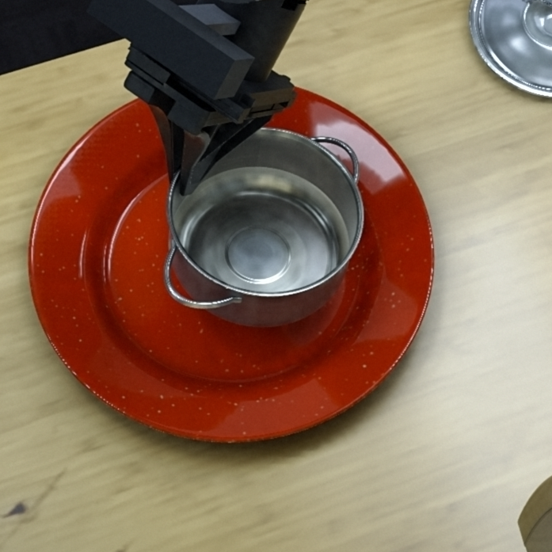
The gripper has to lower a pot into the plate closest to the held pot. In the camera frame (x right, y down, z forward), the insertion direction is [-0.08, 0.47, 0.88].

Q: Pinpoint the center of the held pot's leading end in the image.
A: (258, 254)
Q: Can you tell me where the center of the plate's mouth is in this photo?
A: (232, 248)
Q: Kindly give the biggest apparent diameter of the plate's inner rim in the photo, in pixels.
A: 388
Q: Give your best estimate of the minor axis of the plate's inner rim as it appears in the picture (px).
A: 347
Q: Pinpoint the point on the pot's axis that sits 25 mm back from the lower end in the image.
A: (261, 234)
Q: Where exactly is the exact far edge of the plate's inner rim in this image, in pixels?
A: (236, 82)
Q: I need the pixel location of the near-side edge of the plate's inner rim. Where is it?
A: (228, 431)
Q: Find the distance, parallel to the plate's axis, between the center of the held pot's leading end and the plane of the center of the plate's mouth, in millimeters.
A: 5.0 mm
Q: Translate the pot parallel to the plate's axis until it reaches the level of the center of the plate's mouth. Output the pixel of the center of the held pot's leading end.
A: (257, 258)
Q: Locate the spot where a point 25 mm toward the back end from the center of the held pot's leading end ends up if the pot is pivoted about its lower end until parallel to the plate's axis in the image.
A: (258, 237)
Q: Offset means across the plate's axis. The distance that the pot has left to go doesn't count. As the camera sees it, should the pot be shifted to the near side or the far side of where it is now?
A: the far side
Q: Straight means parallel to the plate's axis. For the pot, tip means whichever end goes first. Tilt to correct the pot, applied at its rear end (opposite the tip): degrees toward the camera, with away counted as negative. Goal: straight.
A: 5°
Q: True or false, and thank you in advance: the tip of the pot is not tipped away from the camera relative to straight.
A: True
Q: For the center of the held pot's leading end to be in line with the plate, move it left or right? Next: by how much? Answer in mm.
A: 16.1 mm left
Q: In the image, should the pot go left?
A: Yes
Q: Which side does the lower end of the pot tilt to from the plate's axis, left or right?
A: left
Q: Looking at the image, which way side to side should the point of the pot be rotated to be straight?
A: Right
